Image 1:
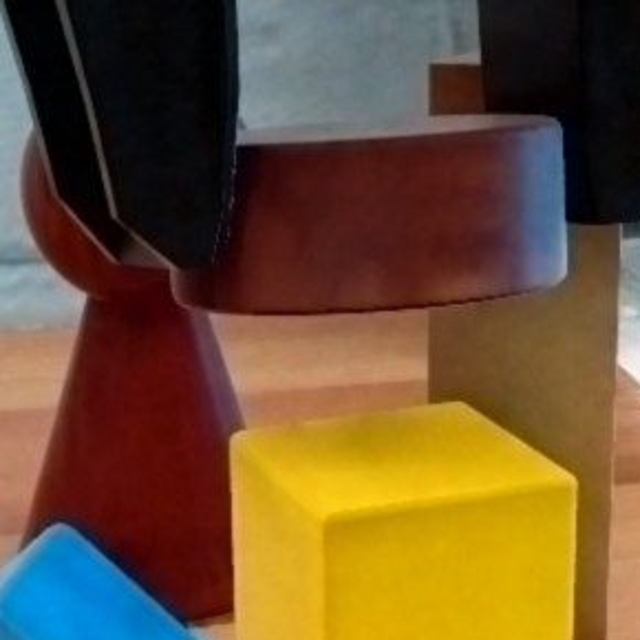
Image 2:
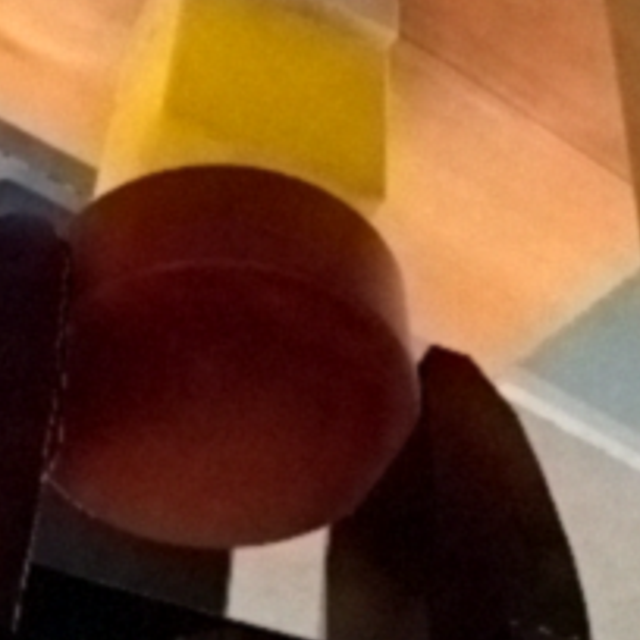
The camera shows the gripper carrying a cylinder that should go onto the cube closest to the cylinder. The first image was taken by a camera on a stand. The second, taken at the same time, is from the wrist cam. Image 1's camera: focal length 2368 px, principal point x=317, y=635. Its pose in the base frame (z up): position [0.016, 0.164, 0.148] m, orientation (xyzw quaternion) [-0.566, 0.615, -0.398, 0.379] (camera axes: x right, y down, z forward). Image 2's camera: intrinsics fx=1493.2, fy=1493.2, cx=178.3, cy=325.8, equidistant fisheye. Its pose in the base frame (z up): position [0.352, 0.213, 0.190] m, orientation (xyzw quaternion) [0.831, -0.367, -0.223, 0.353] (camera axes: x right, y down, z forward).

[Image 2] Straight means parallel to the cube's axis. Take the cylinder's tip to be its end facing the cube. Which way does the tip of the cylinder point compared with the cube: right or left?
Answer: Left
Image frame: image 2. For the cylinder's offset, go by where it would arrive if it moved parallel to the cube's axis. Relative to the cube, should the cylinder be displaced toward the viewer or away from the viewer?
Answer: Away from the viewer
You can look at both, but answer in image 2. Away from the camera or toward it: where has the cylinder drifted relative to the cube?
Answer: Toward it
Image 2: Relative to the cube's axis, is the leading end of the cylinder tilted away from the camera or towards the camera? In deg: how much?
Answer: 8° away
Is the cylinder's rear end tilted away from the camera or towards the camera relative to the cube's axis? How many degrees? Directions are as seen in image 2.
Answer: 8° towards
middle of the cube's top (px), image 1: x=398, y=451
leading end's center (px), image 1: x=369, y=291
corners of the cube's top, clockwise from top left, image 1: x=225, y=429, x=465, y=396, x=582, y=474, x=321, y=514
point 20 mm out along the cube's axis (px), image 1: x=398, y=264
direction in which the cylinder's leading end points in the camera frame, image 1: [0.06, 0.97, 0.25]
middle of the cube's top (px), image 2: x=227, y=237
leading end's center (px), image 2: x=220, y=314
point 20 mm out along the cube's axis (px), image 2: x=210, y=368
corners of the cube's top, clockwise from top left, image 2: x=160, y=113, x=390, y=203, x=284, y=345, x=75, y=270
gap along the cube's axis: 16.3 mm
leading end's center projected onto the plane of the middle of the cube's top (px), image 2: x=233, y=209
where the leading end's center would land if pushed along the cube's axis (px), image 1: x=370, y=440
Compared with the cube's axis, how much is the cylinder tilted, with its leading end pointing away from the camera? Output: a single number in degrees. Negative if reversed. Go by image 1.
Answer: -9
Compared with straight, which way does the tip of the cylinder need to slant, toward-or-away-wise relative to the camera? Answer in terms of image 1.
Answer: Away from the camera
